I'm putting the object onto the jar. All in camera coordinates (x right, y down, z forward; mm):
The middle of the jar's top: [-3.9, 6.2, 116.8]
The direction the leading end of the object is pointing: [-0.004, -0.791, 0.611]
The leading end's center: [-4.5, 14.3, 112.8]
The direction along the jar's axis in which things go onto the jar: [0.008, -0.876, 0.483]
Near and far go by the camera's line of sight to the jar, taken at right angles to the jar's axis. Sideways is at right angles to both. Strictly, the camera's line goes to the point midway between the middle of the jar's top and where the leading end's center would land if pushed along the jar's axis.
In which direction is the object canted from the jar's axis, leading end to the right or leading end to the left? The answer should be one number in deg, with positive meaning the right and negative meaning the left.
0

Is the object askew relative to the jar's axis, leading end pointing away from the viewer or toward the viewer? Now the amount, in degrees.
away, 9 degrees

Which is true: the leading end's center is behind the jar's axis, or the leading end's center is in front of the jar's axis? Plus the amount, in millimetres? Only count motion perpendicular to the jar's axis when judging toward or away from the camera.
behind, 0.4 mm

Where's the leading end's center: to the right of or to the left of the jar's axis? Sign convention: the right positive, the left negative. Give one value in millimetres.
-0.6
